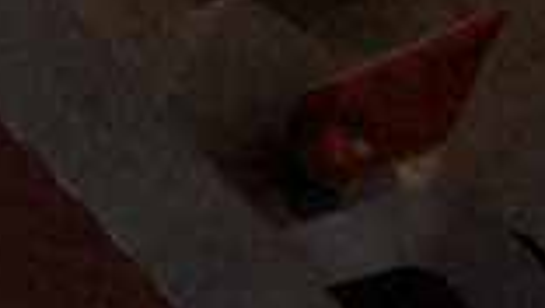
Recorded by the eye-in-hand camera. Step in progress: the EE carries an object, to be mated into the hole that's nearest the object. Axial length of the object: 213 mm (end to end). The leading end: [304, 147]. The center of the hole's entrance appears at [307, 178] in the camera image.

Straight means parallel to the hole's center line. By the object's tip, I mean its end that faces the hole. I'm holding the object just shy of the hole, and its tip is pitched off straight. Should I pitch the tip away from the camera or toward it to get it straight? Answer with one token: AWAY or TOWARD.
TOWARD
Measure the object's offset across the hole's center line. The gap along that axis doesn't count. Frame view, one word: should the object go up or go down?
down
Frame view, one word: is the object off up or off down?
up
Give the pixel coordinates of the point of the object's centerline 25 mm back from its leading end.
[434, 92]
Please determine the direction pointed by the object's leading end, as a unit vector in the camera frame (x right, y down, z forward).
[-0.70, 0.43, 0.57]
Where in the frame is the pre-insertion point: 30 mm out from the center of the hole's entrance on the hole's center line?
[481, 108]
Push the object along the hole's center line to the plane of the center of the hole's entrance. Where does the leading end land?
[296, 151]
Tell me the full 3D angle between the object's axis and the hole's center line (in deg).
8 degrees
